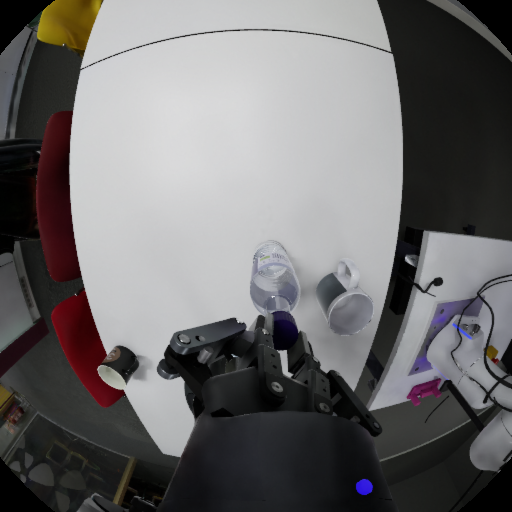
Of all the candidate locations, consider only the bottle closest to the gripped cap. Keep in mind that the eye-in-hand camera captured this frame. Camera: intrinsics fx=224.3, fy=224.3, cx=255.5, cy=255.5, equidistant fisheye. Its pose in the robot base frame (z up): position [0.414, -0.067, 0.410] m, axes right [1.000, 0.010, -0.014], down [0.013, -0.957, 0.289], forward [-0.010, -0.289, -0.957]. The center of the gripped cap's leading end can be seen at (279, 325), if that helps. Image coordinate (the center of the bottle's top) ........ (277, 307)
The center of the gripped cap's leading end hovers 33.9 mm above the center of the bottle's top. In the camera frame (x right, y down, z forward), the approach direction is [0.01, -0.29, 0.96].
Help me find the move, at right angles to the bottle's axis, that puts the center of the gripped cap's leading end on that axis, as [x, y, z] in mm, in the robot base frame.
[0.4, -0.4, 0.0]
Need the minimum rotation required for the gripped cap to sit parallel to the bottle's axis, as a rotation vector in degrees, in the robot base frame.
[13, 2, 0]
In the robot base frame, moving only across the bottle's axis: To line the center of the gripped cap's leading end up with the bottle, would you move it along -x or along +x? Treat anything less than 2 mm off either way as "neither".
neither
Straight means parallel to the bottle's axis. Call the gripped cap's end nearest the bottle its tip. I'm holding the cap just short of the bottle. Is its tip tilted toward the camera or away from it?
Away from the camera.
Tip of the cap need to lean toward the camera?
Yes
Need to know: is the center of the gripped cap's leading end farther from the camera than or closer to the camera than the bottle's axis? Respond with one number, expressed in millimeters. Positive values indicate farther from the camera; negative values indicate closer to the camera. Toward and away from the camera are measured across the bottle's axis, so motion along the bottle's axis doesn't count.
0
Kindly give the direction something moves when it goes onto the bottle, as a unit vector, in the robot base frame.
[0.00, 0.00, -1.00]
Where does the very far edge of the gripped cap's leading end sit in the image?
(281, 339)
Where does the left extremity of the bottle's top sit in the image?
(263, 309)
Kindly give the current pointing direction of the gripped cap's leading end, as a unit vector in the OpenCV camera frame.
[0.05, -0.07, 1.00]
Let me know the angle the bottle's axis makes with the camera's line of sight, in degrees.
30.4
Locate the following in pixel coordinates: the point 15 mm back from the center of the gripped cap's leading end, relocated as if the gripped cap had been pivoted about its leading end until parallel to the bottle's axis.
(281, 334)
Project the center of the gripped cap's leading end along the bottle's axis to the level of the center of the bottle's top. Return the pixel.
(277, 307)
